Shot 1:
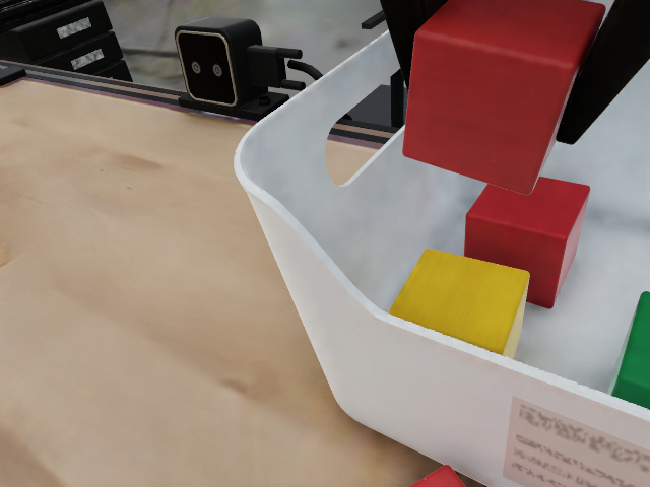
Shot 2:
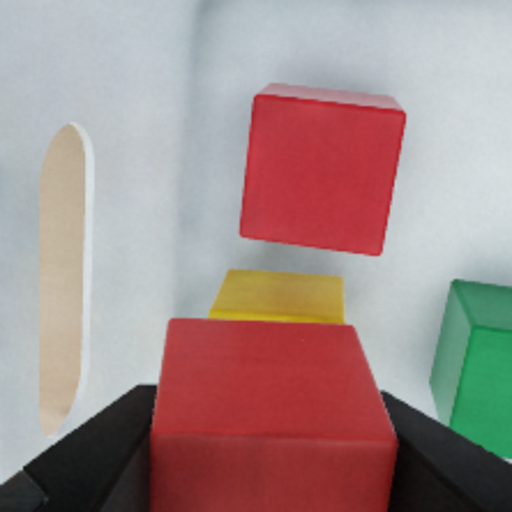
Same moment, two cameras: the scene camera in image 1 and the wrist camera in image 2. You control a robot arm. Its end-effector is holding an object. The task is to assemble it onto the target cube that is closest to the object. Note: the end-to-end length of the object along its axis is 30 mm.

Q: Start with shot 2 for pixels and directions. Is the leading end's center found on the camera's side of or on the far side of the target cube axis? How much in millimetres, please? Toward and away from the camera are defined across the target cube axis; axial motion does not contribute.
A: 15.5 mm to the camera's side
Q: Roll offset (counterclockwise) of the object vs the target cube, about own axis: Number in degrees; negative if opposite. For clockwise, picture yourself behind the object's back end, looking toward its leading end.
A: -2
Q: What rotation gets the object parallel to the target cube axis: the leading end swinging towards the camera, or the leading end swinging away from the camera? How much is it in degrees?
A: 3 degrees away
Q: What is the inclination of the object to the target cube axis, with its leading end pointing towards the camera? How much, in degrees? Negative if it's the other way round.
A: 3
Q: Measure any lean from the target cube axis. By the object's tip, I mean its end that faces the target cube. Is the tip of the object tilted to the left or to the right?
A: The tip is tilted to the left.
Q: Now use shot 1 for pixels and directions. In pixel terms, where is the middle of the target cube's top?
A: (459, 292)
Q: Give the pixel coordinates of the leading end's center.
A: (483, 142)
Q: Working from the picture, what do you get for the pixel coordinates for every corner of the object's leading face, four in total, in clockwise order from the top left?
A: (447, 97), (562, 127), (529, 199), (399, 157)
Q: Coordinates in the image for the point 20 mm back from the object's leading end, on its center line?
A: (502, 64)
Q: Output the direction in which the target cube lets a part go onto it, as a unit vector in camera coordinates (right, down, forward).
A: [0.13, 0.77, 0.62]
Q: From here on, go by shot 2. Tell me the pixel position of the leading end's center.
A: (256, 397)
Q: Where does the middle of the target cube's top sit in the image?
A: (272, 377)
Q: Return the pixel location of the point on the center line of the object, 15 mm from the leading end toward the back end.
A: (261, 456)
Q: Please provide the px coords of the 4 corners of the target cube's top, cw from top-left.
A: (206, 309), (346, 320), (336, 442), (205, 429)
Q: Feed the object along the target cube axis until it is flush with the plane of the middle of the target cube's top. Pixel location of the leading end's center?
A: (274, 312)
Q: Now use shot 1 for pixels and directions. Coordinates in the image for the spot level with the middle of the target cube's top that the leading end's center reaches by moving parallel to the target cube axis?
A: (475, 255)
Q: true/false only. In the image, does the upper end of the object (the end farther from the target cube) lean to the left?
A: false
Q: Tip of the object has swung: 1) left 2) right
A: 1
